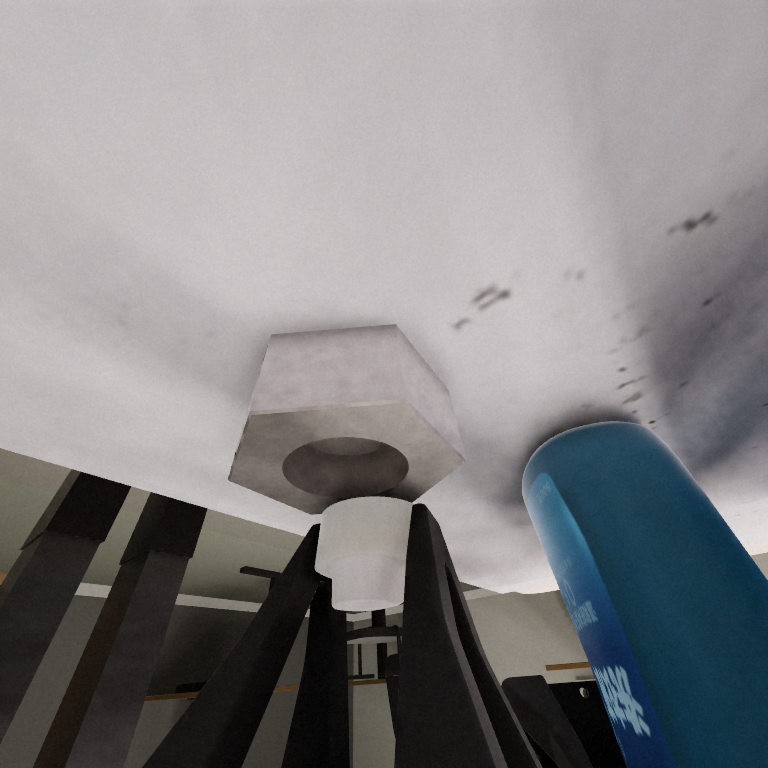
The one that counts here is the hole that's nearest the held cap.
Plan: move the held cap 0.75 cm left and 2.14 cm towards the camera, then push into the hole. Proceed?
Not yet. Tilt the held cap's rear end 2.1° right, pivoting on its leading end. Then make that move, and push it straight in.
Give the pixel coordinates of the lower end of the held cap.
(373, 518)
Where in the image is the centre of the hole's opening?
(346, 471)
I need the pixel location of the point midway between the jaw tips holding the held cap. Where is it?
(374, 522)
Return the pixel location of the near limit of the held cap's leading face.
(375, 496)
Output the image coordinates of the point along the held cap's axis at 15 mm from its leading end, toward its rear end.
(373, 573)
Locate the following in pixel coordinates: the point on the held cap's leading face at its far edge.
(372, 535)
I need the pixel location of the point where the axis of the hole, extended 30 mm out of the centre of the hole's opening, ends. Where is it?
(343, 605)
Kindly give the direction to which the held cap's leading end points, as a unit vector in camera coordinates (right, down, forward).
[-0.02, -0.73, 0.68]
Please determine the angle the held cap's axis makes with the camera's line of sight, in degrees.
69.6
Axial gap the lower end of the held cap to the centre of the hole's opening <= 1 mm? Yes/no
No
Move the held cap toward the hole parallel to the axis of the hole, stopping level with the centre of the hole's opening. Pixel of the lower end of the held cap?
(373, 503)
